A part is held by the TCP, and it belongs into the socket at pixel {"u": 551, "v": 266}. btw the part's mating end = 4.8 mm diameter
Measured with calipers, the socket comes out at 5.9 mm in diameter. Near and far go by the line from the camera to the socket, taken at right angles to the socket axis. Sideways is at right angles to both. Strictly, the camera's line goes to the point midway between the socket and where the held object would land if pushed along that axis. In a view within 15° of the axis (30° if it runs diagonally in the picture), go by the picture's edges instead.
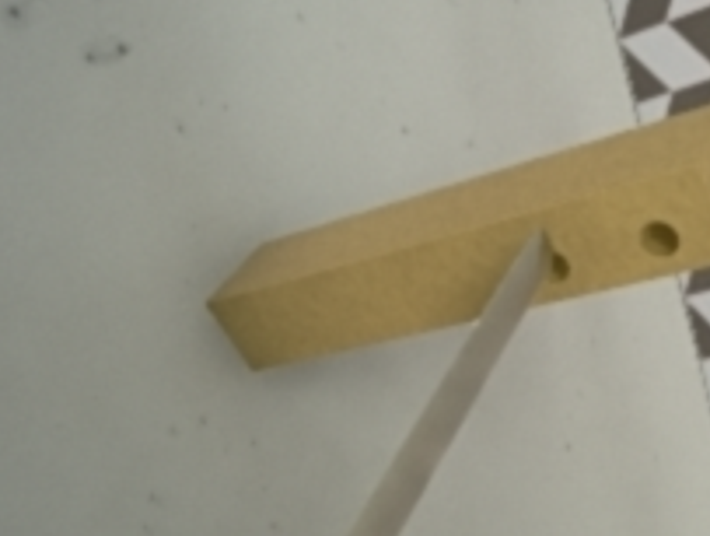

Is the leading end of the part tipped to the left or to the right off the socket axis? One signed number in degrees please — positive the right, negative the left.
0
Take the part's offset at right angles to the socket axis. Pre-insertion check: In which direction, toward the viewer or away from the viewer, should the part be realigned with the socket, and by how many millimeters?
Away from the viewer, 6.1 mm
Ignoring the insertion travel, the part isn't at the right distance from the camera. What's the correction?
Move it farther from the camera.
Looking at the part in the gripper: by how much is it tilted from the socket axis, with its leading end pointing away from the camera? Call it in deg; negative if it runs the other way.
0
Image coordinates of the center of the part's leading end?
(547, 239)
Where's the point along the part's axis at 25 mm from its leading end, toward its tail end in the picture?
(487, 342)
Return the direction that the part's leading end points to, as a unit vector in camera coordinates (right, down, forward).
[0.31, -0.59, 0.75]
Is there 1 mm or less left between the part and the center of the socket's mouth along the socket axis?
no
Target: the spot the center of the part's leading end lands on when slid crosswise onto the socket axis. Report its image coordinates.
(545, 276)
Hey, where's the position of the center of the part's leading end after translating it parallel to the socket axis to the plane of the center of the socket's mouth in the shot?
(553, 229)
